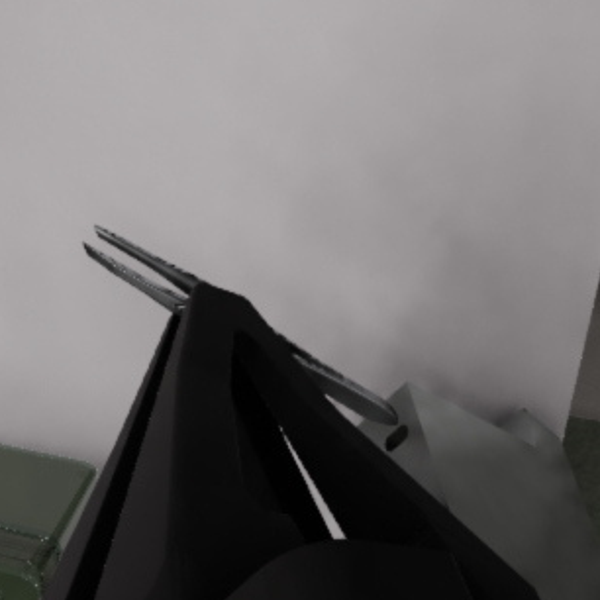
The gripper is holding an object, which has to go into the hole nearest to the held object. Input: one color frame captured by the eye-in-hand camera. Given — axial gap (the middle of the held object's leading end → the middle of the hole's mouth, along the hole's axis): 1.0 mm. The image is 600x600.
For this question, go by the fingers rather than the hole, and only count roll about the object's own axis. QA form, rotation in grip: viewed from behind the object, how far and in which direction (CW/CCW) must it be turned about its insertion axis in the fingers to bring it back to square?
12° CCW
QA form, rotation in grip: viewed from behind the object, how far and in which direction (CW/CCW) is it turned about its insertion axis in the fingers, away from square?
12° CW
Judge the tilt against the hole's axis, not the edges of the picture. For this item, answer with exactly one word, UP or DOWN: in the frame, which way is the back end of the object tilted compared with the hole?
UP
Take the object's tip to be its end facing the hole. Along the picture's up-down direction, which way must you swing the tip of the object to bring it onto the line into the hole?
Upward
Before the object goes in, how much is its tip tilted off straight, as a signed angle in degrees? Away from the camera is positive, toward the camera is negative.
-6°
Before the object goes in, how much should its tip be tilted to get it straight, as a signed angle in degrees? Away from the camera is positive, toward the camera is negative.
+6°
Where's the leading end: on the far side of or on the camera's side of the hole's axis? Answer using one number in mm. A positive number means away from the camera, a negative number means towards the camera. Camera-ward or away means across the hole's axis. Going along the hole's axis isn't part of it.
0.6
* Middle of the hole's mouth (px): [396, 438]
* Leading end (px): [396, 422]
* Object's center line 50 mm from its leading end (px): [230, 322]
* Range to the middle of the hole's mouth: 16.8 cm
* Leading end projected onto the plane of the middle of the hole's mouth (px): [399, 423]
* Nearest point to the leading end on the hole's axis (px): [393, 436]
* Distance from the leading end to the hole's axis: 3.5 mm
